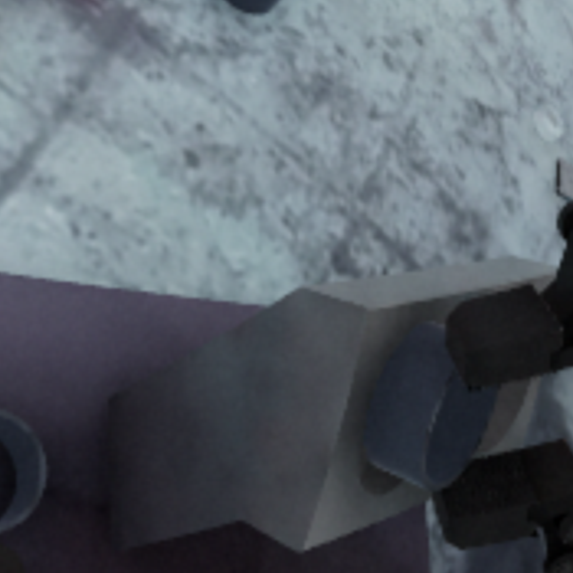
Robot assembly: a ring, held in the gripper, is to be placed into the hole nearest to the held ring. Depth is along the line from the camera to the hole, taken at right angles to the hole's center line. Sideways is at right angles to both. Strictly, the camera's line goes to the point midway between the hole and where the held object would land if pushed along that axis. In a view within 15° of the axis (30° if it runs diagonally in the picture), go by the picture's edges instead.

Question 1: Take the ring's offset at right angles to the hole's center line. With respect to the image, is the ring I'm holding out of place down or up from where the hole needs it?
up
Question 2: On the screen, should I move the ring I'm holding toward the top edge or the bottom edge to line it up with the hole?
bottom
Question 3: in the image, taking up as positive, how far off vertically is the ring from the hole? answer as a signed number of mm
+4.3 mm
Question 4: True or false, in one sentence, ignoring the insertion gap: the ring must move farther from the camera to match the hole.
True, it must move farther from the camera.
